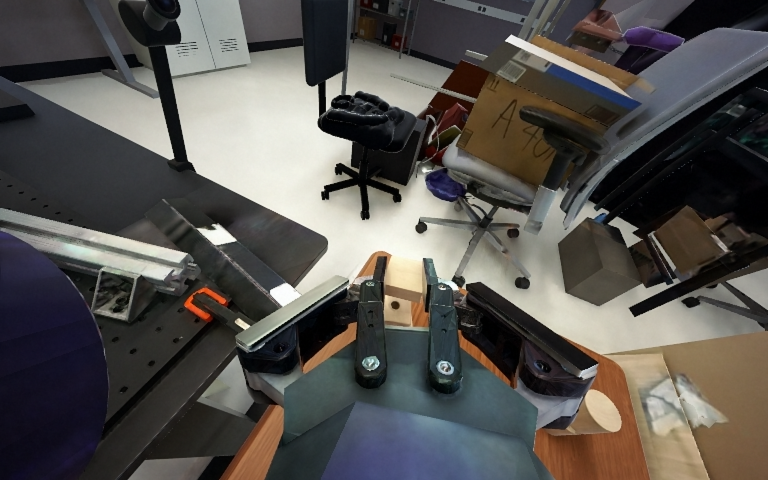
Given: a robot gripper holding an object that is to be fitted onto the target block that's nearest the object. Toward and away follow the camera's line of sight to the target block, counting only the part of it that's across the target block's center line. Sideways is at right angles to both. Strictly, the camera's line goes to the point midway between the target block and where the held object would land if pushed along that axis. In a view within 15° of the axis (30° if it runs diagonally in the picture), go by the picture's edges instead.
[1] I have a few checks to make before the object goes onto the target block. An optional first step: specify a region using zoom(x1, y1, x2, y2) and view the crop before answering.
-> zoom(350, 250, 460, 360)
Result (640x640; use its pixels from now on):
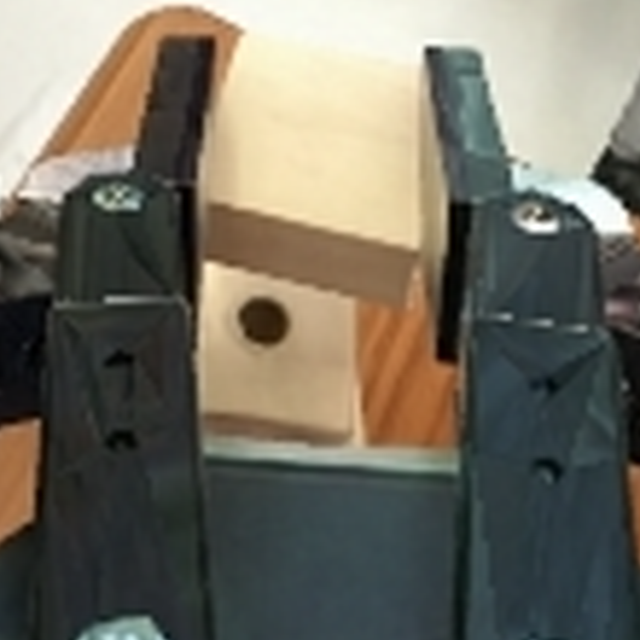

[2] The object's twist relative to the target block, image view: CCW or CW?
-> CW

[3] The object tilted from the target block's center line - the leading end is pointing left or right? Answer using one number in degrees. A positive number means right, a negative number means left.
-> 11

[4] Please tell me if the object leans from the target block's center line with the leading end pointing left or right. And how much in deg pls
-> 11° right

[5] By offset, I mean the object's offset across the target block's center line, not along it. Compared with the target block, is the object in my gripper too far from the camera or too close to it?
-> It's too far from the camera.

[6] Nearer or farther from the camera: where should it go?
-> nearer

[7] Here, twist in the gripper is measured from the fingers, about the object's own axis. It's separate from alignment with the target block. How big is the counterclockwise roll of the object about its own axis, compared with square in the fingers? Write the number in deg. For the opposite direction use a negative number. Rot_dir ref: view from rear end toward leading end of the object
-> -12
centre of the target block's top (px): (265, 321)
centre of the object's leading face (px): (319, 196)
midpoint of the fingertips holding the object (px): (315, 108)
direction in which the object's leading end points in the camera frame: [0.02, 0.72, 0.70]
